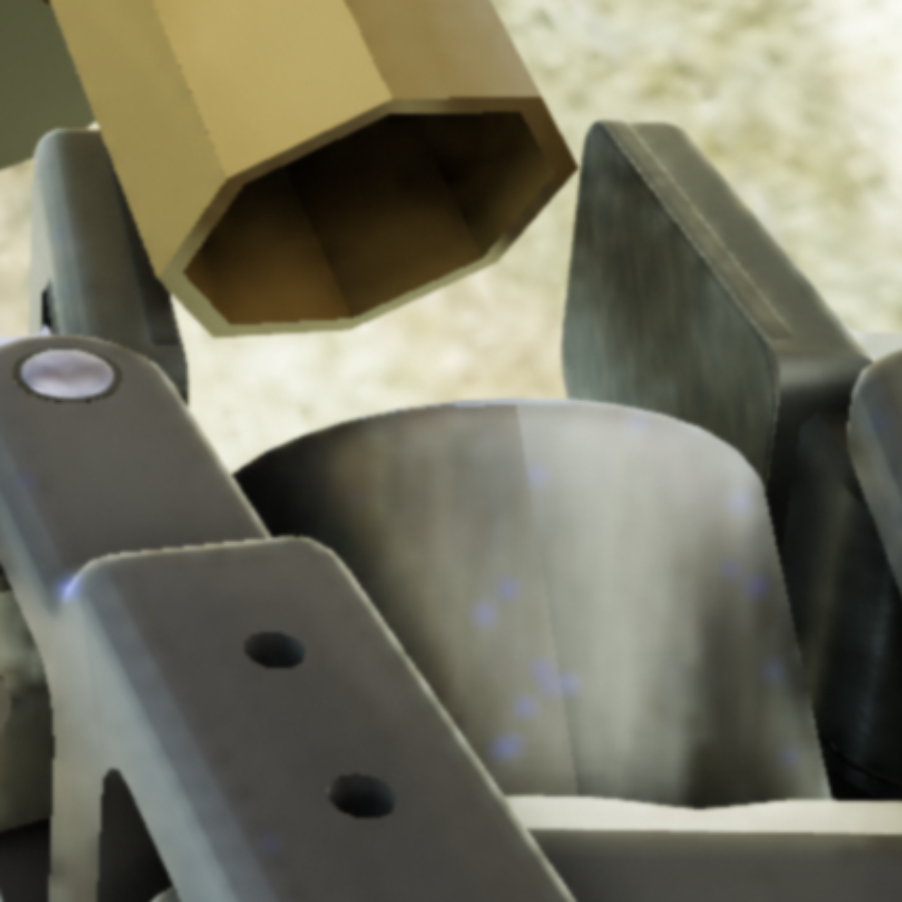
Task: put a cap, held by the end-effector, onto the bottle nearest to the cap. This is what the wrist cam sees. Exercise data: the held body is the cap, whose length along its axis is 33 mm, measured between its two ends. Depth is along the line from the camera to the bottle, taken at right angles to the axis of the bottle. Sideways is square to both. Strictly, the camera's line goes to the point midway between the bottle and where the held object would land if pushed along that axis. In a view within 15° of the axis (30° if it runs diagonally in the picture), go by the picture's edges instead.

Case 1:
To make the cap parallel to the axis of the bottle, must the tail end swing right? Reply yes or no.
Yes

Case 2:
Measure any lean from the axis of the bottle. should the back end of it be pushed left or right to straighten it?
right

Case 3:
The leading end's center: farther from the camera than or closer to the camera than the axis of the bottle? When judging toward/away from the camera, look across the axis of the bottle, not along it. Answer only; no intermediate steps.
Farther

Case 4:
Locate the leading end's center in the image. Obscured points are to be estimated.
[471, 498]

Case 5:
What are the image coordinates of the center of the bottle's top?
[370, 223]

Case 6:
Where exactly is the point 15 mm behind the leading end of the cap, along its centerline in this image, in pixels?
[510, 767]

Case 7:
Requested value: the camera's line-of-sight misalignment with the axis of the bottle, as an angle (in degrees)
63°

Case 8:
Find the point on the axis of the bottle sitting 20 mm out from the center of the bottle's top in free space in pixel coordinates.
[513, 534]

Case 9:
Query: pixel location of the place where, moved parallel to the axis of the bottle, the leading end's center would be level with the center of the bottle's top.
[373, 280]

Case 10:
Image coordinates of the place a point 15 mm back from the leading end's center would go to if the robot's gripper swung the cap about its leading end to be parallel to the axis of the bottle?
[586, 752]
